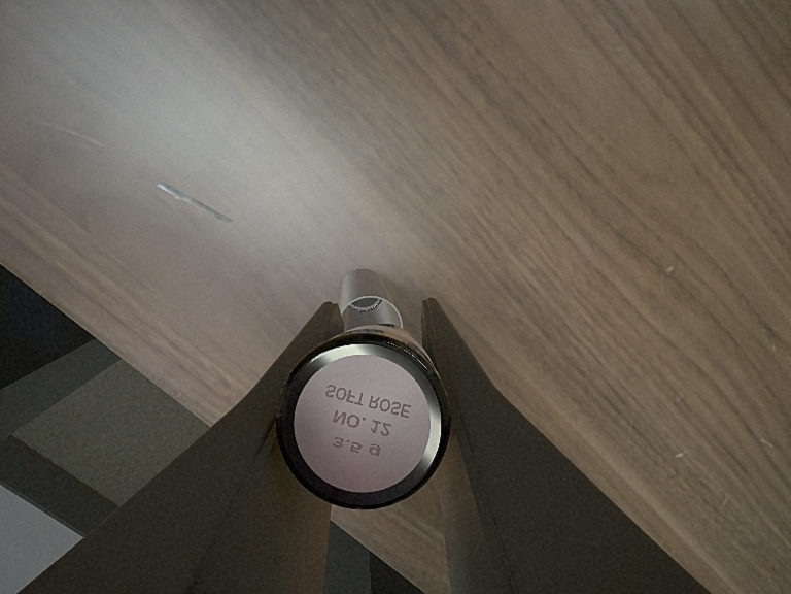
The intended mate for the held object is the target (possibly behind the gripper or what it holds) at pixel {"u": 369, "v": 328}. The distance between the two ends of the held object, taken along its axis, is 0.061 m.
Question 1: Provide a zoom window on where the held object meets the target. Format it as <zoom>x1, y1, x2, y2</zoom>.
<zoom>200, 264, 530, 594</zoom>
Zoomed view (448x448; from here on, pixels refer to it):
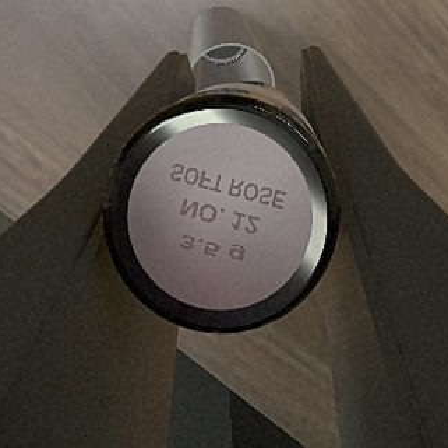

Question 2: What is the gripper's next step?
Tilt the held object's rear end 4° right and 14° away from the camera, pivoting on its leading end. Shift the held object 2.4 mm left and 1.6 mm toward the camera. Then slide it straight in.
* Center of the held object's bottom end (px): (251, 125)
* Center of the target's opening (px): (230, 87)
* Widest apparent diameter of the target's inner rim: 85 px
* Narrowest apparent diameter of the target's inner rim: 81 px
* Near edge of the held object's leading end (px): (242, 81)
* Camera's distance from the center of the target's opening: 12.6 cm
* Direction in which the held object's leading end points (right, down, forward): [0.02, 0.02, 1.00]
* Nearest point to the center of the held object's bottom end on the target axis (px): (236, 119)
